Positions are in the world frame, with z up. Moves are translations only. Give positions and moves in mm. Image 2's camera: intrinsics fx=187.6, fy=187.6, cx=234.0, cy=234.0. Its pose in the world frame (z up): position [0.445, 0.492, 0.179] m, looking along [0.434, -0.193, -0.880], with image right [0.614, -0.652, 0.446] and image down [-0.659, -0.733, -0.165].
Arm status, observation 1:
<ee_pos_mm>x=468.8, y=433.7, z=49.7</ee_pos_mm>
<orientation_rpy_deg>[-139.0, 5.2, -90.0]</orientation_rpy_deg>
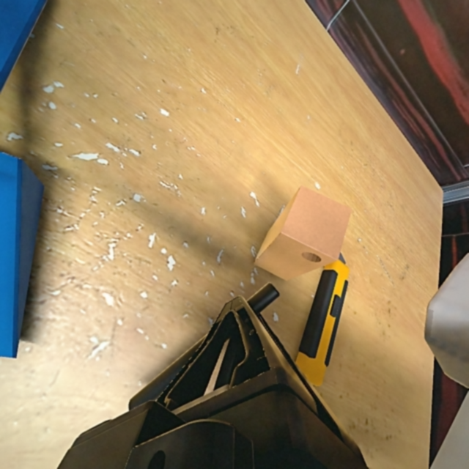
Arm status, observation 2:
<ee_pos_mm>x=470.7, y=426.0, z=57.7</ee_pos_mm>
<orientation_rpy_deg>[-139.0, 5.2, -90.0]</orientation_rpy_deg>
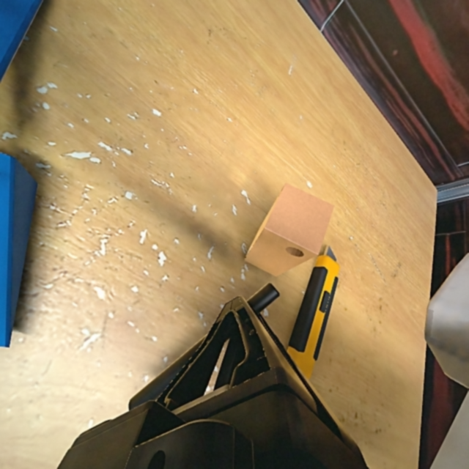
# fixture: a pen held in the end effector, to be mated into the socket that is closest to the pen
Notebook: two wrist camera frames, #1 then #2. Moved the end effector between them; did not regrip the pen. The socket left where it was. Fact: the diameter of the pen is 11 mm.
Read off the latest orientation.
[-139.0, 5.2, -90.0]
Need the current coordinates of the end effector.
x=470.7, y=426.0, z=57.7
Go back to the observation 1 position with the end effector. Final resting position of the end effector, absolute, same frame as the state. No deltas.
x=468.8, y=433.7, z=49.7
